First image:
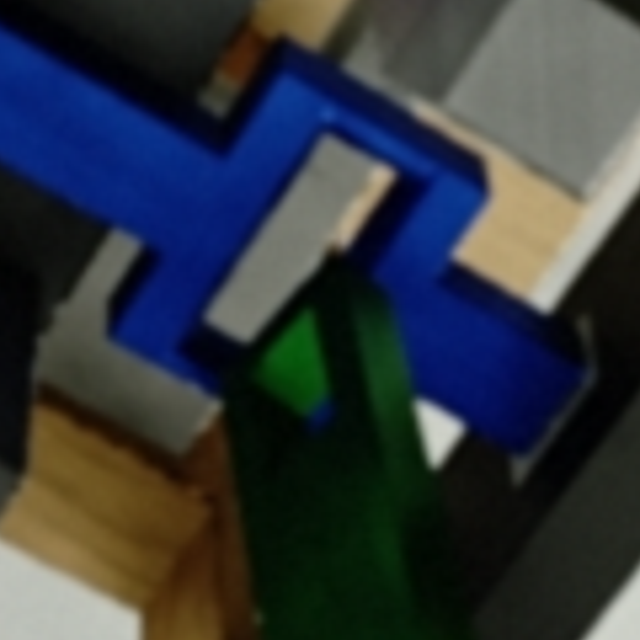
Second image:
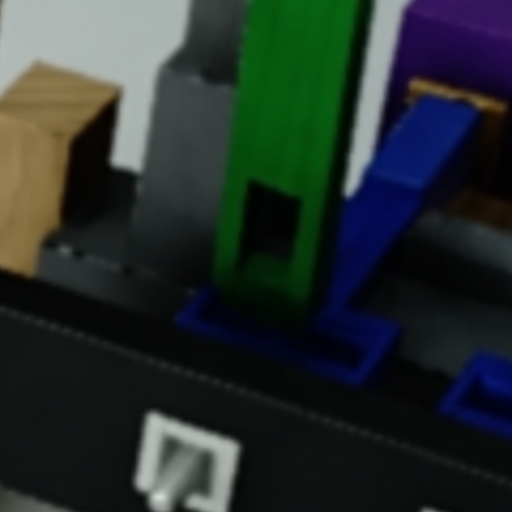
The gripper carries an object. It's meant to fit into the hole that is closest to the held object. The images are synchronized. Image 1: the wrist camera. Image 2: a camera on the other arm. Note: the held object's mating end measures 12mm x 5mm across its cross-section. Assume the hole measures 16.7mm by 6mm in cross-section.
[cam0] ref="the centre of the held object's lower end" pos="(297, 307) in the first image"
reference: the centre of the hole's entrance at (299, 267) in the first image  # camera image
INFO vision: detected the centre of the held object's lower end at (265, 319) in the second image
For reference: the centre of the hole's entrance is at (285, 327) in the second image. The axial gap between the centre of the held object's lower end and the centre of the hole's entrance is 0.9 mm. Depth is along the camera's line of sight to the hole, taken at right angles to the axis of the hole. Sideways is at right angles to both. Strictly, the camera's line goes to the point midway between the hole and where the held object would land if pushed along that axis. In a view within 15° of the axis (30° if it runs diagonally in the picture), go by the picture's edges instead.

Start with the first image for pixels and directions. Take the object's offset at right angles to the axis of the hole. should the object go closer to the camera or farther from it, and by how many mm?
closer to the camera, 2 mm
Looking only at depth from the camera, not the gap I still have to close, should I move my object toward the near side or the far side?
Toward the near side.
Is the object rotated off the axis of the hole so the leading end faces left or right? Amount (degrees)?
Left, 5 degrees
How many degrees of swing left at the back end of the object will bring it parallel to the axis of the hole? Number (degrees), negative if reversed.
5
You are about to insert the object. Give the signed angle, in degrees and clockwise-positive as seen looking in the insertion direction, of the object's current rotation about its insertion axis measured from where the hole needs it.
+7°
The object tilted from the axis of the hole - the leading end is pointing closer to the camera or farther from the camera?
Closer
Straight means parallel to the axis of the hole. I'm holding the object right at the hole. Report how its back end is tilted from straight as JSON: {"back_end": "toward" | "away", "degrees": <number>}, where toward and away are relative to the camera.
{"back_end": "away", "degrees": 3}
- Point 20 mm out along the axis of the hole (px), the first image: (306, 412)
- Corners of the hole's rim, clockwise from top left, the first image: (325, 129), (420, 186), (274, 400), (181, 347)
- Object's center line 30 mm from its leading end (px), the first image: (349, 560)
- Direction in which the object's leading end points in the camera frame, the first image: [-0.18, -0.65, 0.74]
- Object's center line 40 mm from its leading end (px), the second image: (308, 28)
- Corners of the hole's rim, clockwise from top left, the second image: (221, 289), (373, 338), (351, 367), (198, 316)
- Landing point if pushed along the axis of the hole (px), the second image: (264, 325)
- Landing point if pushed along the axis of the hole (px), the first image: (296, 301)
